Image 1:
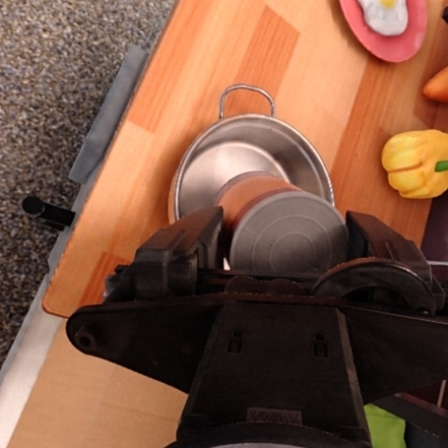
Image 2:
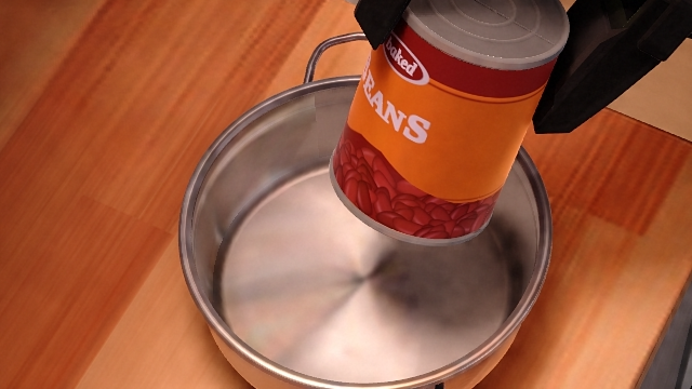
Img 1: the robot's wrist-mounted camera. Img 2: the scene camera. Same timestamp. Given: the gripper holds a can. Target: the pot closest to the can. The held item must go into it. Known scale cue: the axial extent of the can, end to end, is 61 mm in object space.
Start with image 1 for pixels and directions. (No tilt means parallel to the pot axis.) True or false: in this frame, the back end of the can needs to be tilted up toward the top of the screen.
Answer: True
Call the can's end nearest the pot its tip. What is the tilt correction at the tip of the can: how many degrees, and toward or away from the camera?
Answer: 18° toward the camera
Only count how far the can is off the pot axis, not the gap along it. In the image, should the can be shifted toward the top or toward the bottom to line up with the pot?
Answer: Toward the top
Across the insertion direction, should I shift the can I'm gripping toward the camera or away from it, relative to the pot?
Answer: I should shift it away from the camera.
